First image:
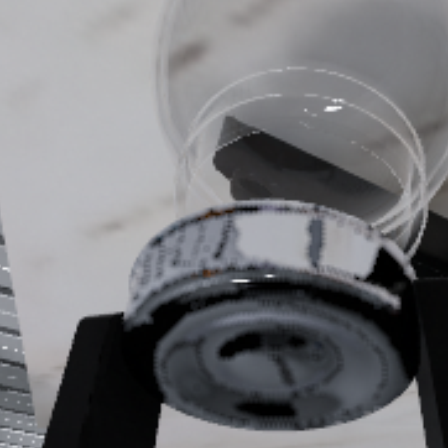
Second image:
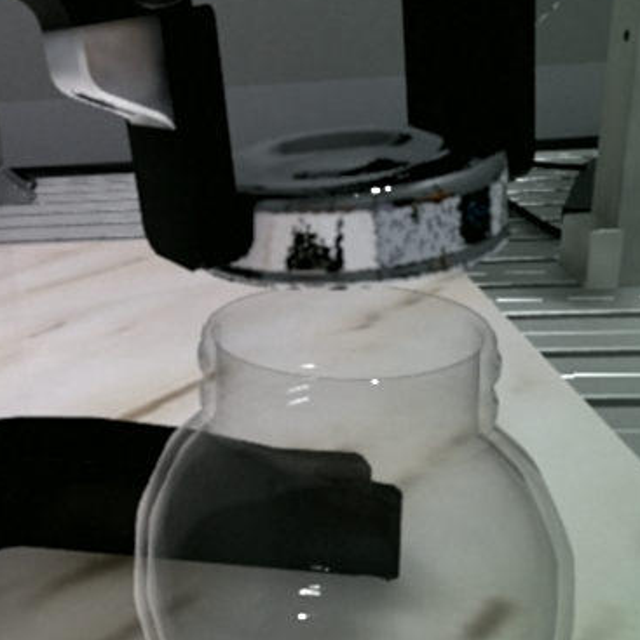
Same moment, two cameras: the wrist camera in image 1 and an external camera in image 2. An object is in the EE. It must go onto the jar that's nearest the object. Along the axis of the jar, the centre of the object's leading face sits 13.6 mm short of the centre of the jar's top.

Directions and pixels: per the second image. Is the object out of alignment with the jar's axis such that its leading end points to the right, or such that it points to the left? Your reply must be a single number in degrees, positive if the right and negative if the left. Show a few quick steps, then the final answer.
Leading end at (340, 236)
10 mm back along its center line: (337, 179)
If it were straight, that would be at (340, 178)
The difference has a component of 3.6 px to the left
At about 6.19 px/mm, that's 3.6 / 6.19 = 0.6 mm
Its back end leans asin(0.6 / 10) = 3° that way, so its leading end points to the right
=> 3
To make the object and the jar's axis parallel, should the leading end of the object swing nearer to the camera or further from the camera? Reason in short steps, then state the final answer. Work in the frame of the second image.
Leading end at (340, 236)
10 mm back along its center line: (337, 179)
If it were straight, that would be at (340, 178)
The difference has a component of 0.5 px nearer to the camera
At about 1.11 px/mm, that's 0.5 / 1.11 = 0.5 mm
Its back end leans asin(0.5 / 10) = 3° that way, so its leading end points further from the camera
=> Nearer
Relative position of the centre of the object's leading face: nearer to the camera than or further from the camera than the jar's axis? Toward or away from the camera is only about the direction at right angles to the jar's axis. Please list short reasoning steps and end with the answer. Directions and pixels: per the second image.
The second image: leading end at (340, 236), jar at (342, 325)
The first image: leading end at (275, 307), jar at (297, 230)
Let g be the gap along the axis, d the offset away from the second image's camera, and s the offset to the right in the second image
s ≈ -0.5 mm
In the second image it looks 15.3 mm out along the axis: 0.94 g + 0.35 d = 15.3
In the first image it looks 14.6 mm out along the axis: 0.71 g + 0.65 d - 0.27 s = 14.6
Solving: g = 13.5 mm, d = 7.5 mm
=> Further
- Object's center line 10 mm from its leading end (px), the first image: (273, 352)
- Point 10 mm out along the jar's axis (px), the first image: (292, 270)
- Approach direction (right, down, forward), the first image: [0.08, -0.82, 0.56]
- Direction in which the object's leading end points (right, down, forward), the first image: [0.01, -0.82, 0.58]
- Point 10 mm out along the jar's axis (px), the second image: (343, 268)
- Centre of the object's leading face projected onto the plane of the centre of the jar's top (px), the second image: (339, 310)
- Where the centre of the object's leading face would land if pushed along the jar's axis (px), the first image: (282, 253)
